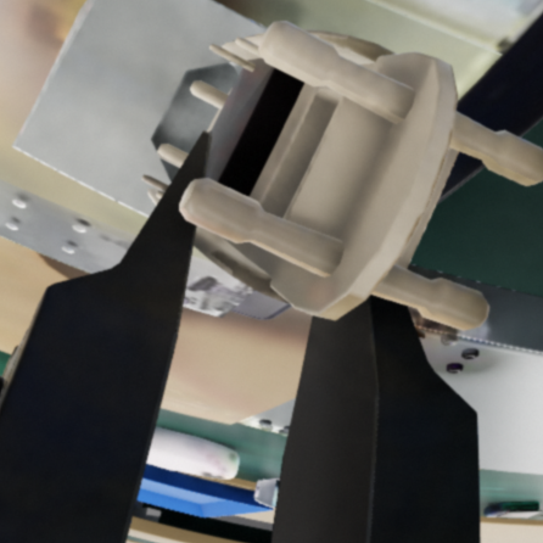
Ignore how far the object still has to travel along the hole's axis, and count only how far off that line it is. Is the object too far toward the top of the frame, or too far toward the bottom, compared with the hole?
Too far toward the bottom
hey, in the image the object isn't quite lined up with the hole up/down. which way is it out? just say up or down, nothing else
down
